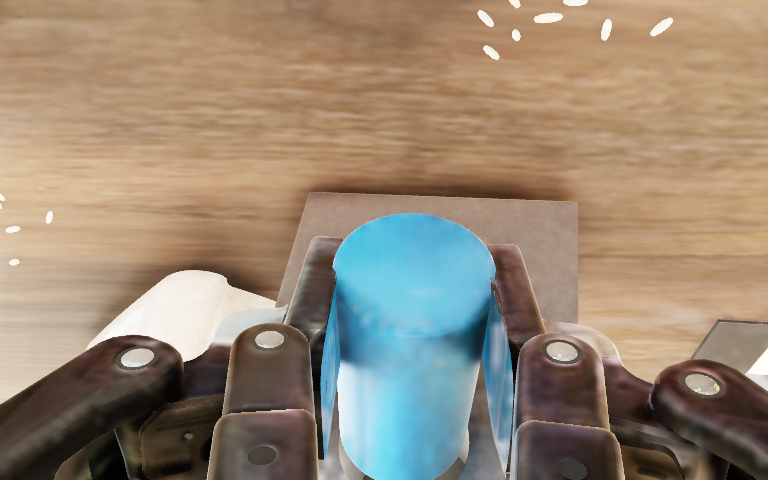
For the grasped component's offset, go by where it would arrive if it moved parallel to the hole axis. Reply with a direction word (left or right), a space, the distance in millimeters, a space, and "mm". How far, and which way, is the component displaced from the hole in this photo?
right 0.6 mm
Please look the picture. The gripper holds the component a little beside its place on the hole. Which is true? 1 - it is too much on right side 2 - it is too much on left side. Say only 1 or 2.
1
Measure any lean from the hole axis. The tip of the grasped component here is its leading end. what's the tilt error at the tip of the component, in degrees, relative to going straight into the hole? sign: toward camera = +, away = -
+3°
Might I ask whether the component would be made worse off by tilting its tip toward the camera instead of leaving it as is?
Yes
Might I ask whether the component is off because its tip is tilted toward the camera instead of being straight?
Yes
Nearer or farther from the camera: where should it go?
nearer
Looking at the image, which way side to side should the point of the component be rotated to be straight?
Right
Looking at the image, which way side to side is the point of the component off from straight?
Left
